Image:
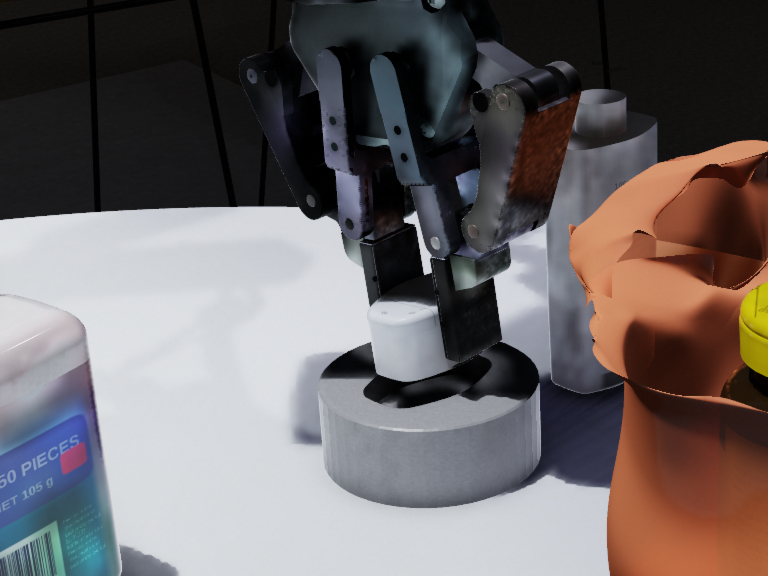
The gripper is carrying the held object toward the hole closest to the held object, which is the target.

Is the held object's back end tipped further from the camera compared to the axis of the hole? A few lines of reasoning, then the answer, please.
Leading end at (436, 352)
20 mm back along its center line: (428, 298)
If it were straight, that would be at (434, 299)
The difference has a component of 0.6 px further from the camera
At about 1.19 px/mm, that's 0.6 / 1.19 = 0.5 mm
Its back end leans asin(0.5 / 20) = 1° that way, so its leading end points nearer to the camera
Answer: Yes
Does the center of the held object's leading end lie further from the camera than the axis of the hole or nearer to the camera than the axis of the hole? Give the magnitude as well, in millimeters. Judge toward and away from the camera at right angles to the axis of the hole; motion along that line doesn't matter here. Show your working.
Leading end at (436, 352), hole at (428, 377)
Gap along the axis ≈ 9.3 mm
Pushed straight in, it lands at (438, 376)
Its miss has a component of 0.9 px further from the camera
Scale that way ≈ 1.29 px/mm
Offset = 0.9 / 1.29 = 0.7 mm
Answer: 0.7 mm further
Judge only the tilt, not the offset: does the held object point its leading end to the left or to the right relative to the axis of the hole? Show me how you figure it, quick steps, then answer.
Leading end at (436, 352)
20 mm back along its center line: (428, 298)
If it were straight, that would be at (434, 299)
The difference has a component of 5.4 px to the left
At about 2.95 px/mm, that's 5.4 / 2.95 = 1.8 mm
Its back end leans asin(1.8 / 20) = 5° that way, so its leading end points to the right
Answer: Right
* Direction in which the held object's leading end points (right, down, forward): [0.15, 0.92, 0.37]
